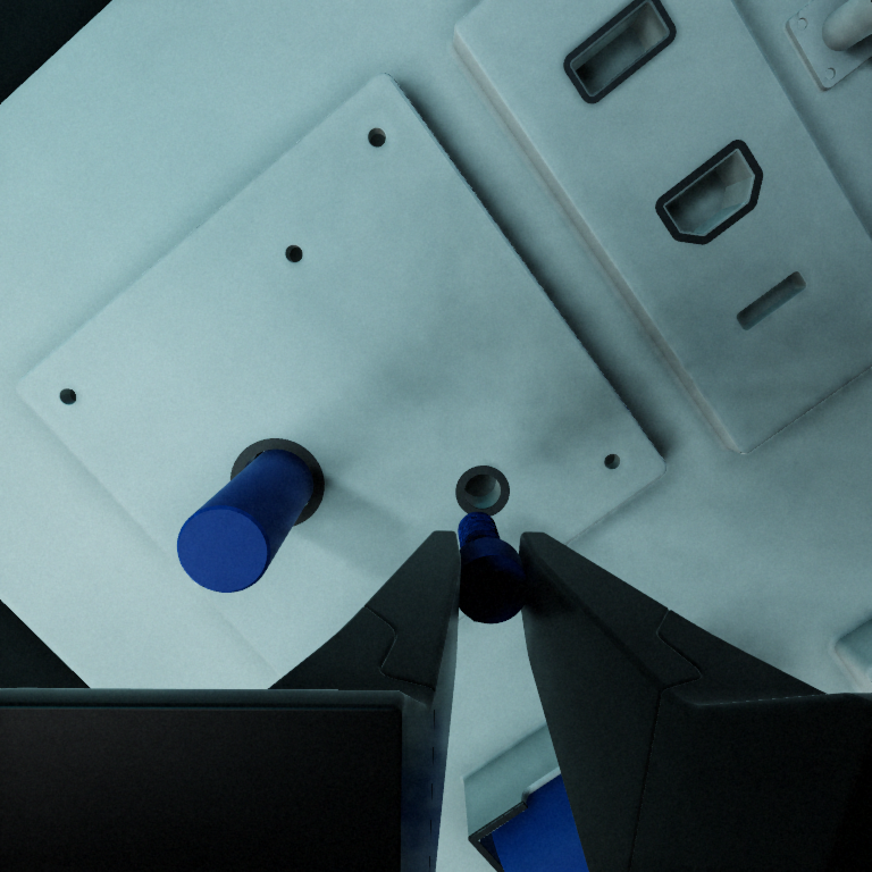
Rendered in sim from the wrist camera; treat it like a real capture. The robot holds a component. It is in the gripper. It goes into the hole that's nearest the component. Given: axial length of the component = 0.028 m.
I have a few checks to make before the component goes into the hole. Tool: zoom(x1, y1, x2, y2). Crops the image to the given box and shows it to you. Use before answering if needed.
zoom(390, 440, 590, 640)
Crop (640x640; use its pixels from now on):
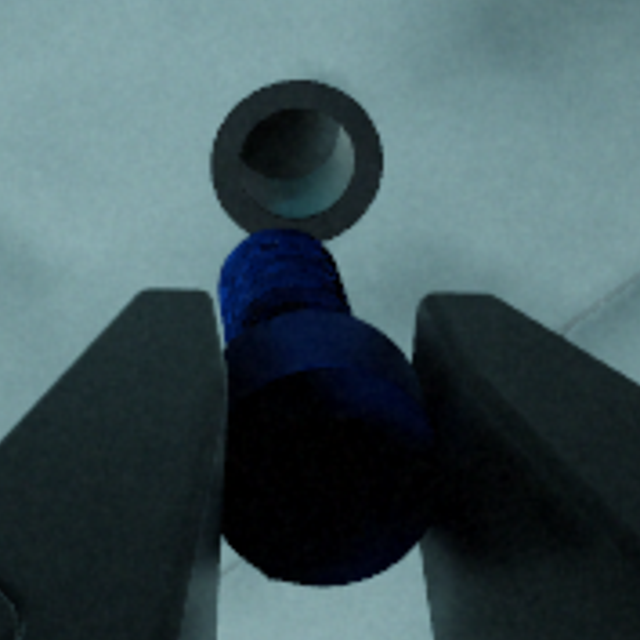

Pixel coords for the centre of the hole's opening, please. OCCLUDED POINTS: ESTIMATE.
[297, 164]

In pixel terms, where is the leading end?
[277, 282]

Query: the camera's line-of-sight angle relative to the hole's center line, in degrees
18

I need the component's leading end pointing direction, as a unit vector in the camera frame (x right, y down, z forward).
[-0.02, -0.21, 0.98]

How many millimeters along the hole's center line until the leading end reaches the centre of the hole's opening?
18.2 mm

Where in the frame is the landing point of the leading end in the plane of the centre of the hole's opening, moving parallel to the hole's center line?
[256, 196]

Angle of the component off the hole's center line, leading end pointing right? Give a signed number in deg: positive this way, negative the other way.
0

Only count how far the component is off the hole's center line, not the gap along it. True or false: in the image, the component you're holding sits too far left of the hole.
True

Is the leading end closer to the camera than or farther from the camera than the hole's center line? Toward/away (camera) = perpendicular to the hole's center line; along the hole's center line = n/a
Farther

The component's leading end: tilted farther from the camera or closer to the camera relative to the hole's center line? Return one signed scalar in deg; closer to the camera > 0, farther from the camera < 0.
0
